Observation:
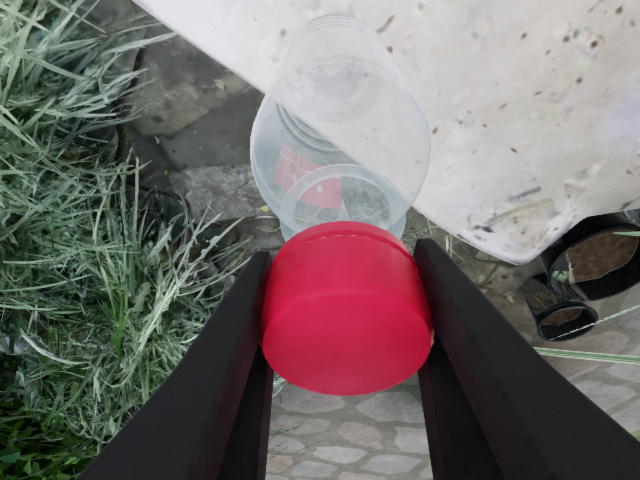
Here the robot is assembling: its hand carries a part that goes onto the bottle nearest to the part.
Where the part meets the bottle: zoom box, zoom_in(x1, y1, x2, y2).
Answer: zoom_in(220, 120, 470, 370)
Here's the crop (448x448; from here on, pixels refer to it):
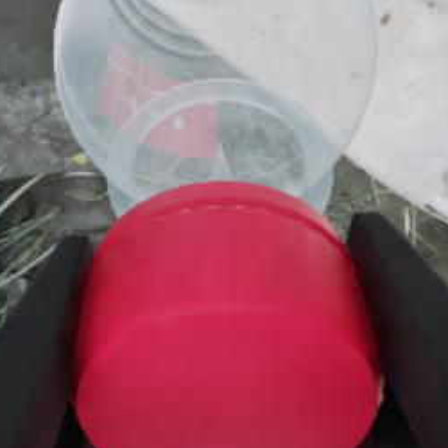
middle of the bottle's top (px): (222, 258)
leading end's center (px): (219, 290)
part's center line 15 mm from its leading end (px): (224, 390)
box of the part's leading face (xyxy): [89, 179, 351, 377]
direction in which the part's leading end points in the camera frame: [0.02, -0.58, 0.81]
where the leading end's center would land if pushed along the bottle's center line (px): (218, 263)
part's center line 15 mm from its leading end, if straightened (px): (223, 394)
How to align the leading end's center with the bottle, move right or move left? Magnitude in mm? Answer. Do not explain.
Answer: right, 0.5 mm
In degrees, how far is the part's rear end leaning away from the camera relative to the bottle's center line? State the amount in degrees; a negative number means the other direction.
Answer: -2
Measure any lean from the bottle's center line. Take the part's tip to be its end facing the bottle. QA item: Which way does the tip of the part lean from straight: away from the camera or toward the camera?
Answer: The tip leans 2° away from the camera.
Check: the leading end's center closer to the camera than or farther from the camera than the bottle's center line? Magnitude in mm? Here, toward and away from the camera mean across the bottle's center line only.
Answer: farther, 0.8 mm
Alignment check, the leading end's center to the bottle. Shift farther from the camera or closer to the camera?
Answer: closer
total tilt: 2°
